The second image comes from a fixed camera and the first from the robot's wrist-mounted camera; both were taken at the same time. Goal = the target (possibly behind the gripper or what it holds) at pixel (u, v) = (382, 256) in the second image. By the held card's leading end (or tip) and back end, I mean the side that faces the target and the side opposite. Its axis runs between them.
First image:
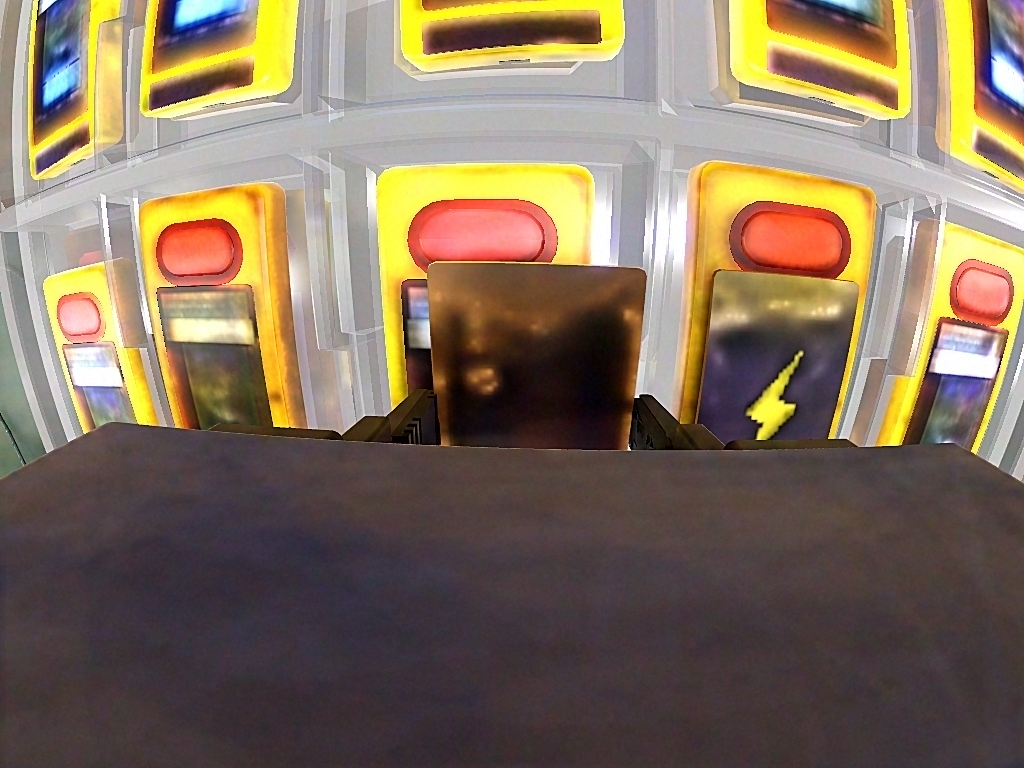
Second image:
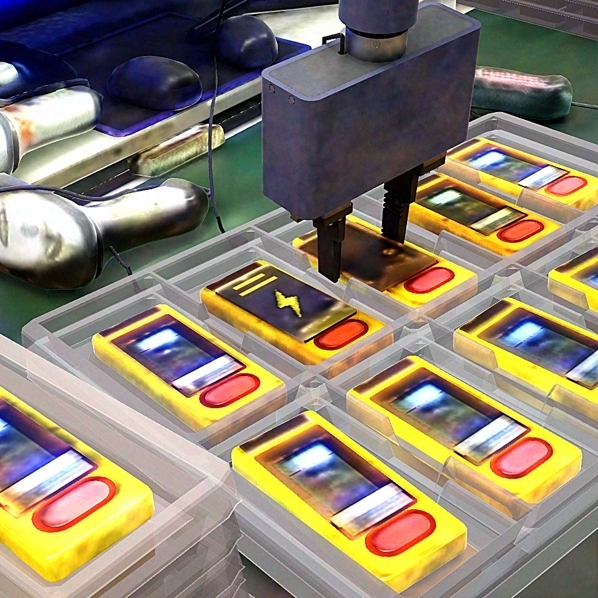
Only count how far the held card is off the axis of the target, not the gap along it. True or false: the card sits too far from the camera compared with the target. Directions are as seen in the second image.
False

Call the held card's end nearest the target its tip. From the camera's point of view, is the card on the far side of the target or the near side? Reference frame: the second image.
The near side

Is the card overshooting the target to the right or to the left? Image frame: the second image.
left

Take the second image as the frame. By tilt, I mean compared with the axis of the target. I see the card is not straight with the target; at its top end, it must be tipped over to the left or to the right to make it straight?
It must be tipped to the right.

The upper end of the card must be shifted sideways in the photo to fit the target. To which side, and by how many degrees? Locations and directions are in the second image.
Right, 2°
